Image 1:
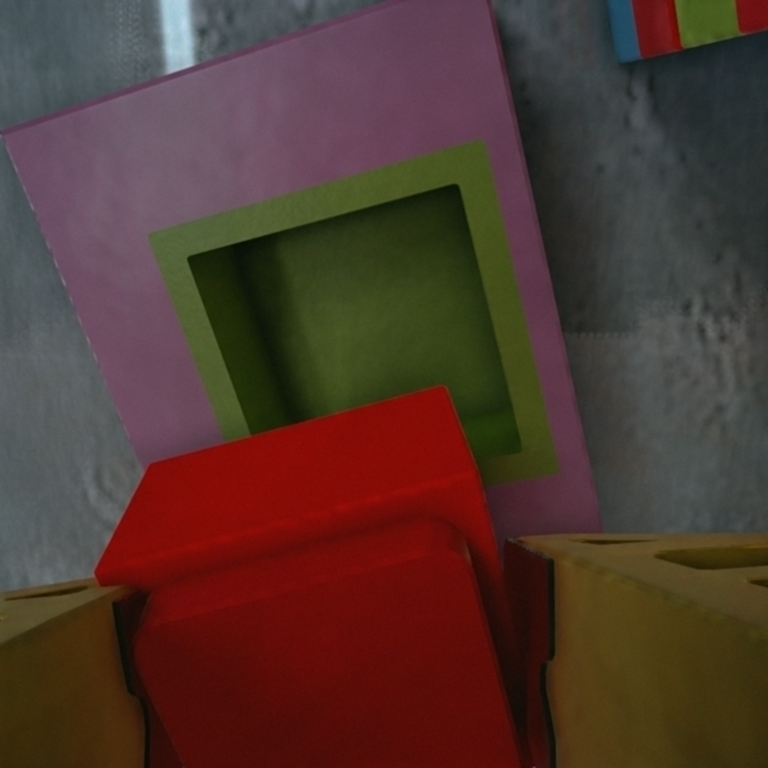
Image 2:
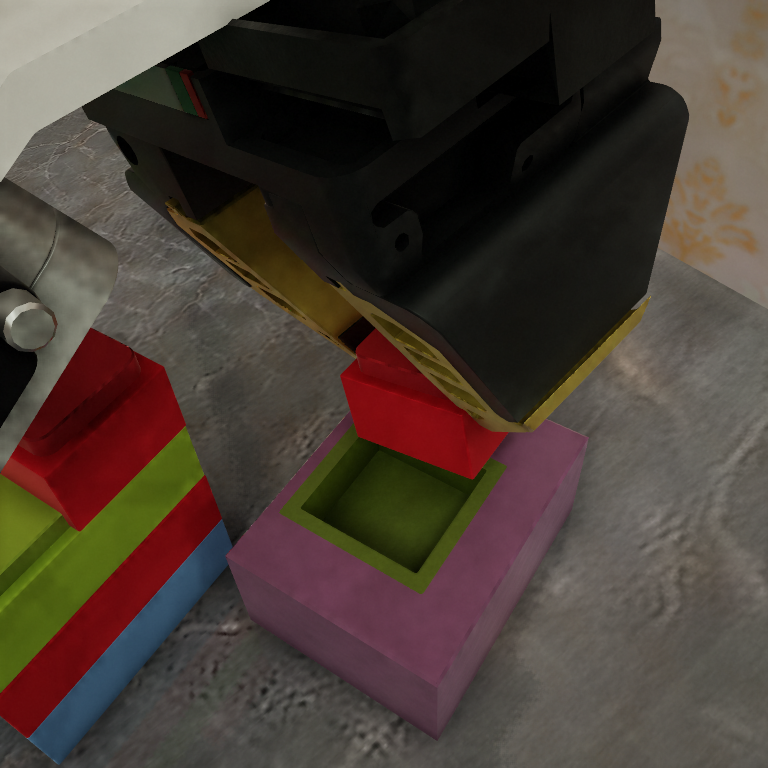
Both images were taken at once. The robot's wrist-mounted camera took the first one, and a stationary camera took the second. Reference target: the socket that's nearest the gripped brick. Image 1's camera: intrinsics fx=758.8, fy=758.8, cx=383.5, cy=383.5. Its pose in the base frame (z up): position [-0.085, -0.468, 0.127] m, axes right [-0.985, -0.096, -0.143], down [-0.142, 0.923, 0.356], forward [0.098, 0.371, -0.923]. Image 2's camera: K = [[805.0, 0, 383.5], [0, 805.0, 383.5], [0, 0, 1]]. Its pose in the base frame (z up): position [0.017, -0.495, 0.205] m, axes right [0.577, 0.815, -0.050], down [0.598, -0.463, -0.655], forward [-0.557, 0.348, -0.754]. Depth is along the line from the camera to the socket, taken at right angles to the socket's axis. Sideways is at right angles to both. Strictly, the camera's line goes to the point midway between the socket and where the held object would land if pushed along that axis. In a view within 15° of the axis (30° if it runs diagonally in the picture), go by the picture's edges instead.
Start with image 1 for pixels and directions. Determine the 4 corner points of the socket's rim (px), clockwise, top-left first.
[185, 256], [458, 182], [523, 452], [273, 498]
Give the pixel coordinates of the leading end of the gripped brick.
[338, 551]
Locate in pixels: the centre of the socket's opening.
[357, 355]
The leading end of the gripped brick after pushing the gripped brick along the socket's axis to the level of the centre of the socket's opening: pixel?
[359, 490]
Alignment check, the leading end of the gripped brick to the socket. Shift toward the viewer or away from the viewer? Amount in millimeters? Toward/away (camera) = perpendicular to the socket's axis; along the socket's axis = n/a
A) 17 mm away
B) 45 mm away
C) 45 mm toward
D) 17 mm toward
D
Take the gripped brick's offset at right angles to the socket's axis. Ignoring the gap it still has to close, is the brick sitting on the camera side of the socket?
No
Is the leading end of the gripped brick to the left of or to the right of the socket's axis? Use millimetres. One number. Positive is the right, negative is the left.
7
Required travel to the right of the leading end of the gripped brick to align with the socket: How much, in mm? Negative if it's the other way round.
-7
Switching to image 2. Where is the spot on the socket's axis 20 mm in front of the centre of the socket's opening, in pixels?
[390, 438]
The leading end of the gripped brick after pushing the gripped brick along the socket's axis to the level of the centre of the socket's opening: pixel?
[448, 447]
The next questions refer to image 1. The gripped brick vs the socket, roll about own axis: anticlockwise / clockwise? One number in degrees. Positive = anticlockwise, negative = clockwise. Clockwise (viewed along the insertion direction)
-1.0
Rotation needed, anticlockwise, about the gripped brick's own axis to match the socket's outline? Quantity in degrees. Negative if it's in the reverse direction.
1.0
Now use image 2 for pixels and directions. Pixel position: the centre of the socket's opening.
[394, 489]
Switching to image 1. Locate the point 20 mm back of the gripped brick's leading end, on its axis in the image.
[338, 683]
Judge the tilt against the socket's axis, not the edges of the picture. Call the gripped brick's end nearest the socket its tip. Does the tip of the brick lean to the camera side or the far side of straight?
It leans to the far side, by 4.9°.
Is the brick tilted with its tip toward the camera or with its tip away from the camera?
It's tilted 4.9° with its tip away from the camera.
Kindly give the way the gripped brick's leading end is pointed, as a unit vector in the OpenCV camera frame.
[-0.06, -0.35, 0.93]
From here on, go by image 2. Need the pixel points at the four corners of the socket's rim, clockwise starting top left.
[375, 416], [487, 470], [416, 574], [299, 508]
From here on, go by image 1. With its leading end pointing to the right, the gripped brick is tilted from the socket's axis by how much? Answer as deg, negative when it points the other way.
-10.5
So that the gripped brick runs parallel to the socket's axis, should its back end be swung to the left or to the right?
Left
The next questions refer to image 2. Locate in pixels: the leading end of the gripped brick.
[449, 412]
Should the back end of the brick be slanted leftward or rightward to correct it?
It should be slanted rightward.
